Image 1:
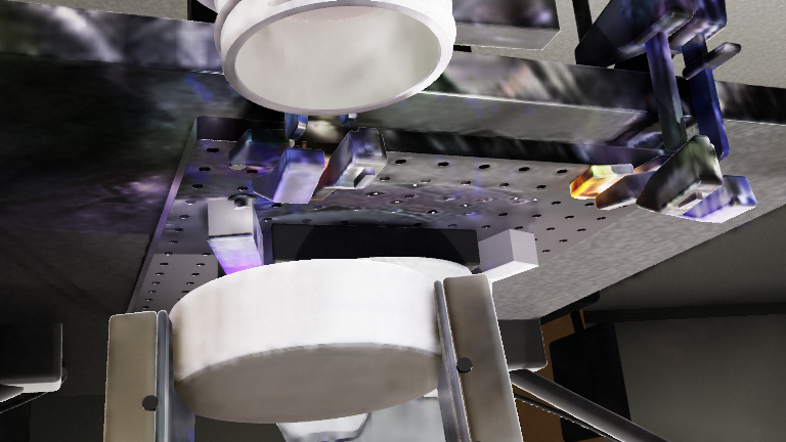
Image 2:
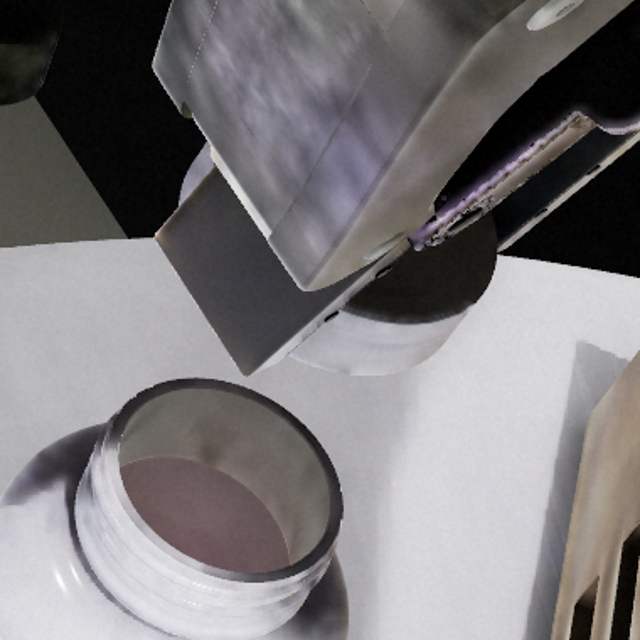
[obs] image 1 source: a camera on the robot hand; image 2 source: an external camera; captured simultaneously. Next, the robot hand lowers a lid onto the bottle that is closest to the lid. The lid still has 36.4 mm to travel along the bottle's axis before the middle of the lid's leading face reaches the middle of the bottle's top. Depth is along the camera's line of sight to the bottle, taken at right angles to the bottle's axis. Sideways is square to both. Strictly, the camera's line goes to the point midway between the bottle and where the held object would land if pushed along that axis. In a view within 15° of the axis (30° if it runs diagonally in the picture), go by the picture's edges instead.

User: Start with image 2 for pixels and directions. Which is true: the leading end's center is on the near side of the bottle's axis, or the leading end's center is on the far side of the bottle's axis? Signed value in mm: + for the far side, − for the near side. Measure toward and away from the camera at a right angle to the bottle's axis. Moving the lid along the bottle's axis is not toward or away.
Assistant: 10.6
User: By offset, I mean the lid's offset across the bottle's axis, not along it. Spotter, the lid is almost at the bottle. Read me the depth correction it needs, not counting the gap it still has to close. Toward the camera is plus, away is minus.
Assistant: +10.6 mm
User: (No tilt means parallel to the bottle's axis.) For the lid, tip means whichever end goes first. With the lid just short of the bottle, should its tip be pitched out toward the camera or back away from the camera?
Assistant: Out toward the camera
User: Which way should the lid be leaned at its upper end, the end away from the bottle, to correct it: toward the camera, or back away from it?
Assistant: Back away from it
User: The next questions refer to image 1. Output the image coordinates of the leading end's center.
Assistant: [308, 314]
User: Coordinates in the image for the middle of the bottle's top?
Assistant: [338, 64]
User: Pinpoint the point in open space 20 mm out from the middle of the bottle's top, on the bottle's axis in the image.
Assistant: [351, 185]
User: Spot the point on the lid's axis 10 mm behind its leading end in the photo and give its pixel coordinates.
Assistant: [314, 380]
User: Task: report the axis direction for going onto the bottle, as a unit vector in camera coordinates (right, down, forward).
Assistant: [-0.11, -0.94, 0.33]
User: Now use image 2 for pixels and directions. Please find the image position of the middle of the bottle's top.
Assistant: [225, 475]
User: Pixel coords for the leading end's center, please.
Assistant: [320, 246]
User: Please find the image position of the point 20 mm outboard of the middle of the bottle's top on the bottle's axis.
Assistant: [273, 387]
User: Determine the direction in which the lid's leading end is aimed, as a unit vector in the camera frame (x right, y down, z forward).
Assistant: [-0.32, 0.62, 0.72]
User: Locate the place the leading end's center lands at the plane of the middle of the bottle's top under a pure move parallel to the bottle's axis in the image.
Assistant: [232, 415]
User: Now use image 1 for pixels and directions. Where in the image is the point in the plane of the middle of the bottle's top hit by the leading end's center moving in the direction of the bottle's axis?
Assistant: [289, 92]
